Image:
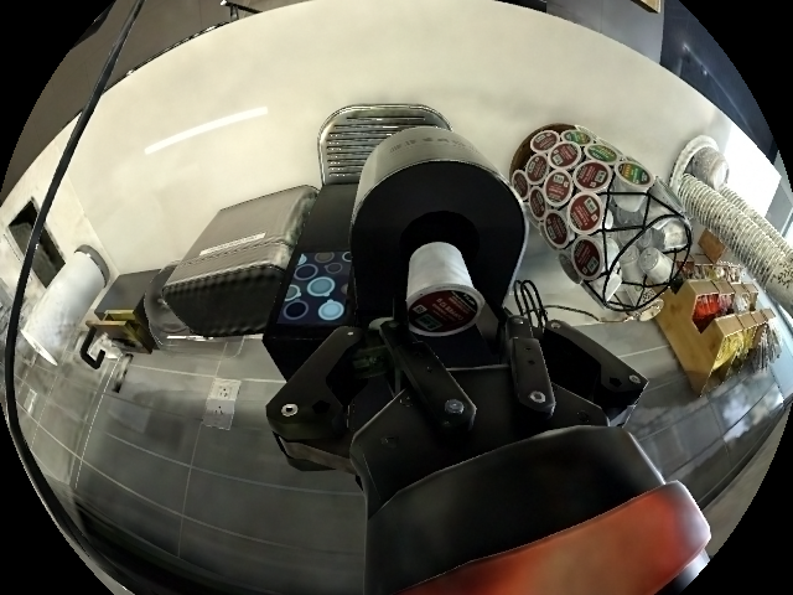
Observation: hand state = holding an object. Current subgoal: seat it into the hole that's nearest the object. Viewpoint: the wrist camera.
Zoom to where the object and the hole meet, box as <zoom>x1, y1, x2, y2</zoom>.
<zoom>330, 160, 510, 340</zoom>
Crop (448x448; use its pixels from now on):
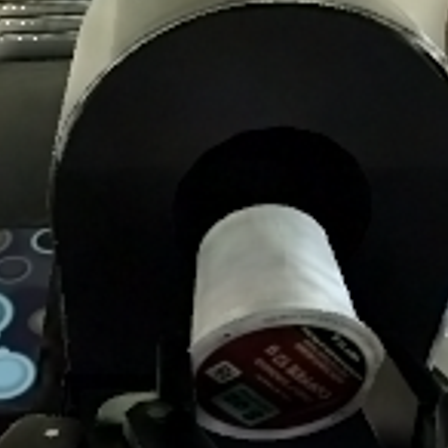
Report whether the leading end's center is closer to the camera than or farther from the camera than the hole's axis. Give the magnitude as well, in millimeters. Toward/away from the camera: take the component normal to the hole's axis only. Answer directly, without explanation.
farther, 8.9 mm
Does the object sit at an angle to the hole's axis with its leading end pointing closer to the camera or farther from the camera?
closer
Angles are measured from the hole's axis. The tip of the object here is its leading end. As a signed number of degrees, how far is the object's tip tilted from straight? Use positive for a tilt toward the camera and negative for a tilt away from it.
+4°
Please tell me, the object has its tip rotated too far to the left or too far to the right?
Too far to the right.
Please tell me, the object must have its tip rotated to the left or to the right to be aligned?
To the left.
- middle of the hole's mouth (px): [272, 216]
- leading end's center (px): [262, 251]
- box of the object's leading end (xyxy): [198, 201, 325, 295]
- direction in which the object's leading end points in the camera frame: [0.00, -0.77, 0.64]
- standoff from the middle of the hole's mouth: 2.7 mm
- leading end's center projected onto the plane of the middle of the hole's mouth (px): [261, 245]
